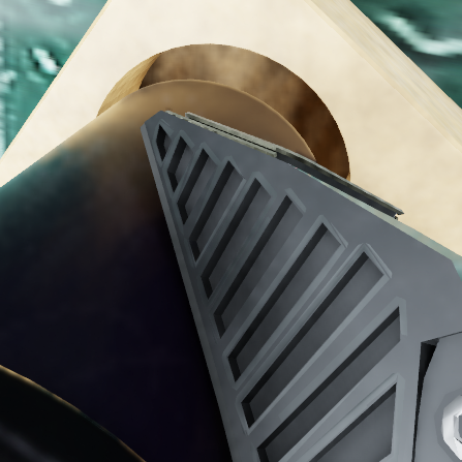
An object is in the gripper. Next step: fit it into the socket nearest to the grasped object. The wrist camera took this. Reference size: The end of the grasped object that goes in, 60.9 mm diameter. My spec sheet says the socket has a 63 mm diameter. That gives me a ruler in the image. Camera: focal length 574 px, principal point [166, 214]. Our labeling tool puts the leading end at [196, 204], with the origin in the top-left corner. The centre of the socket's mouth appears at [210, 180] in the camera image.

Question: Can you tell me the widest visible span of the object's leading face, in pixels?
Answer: 256 px
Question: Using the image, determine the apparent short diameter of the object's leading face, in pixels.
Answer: 221 px
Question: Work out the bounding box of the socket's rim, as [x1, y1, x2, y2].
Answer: [89, 44, 350, 292]
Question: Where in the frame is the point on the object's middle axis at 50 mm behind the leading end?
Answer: [114, 334]
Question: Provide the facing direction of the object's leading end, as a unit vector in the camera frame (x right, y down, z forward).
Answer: [0.32, -0.45, 0.84]
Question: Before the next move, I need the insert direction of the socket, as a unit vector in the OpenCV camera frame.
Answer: [0.32, -0.44, 0.84]
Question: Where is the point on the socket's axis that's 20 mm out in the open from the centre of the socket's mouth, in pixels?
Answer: [186, 217]
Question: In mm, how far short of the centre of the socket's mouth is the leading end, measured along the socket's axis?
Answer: 2 mm
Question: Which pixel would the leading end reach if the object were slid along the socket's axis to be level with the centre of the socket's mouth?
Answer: [198, 201]
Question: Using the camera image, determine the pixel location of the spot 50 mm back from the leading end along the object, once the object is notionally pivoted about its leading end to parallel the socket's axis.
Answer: [115, 332]
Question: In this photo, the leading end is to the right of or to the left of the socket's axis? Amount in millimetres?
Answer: Left, 3 mm
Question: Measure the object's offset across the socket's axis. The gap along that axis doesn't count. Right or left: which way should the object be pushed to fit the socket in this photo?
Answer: It should be pushed to the right.
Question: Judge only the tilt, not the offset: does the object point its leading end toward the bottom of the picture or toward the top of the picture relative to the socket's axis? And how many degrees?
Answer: Up, 1°
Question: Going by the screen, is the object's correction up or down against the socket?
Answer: The correction is up on the screen.
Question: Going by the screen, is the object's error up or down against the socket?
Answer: The error is down on the screen.
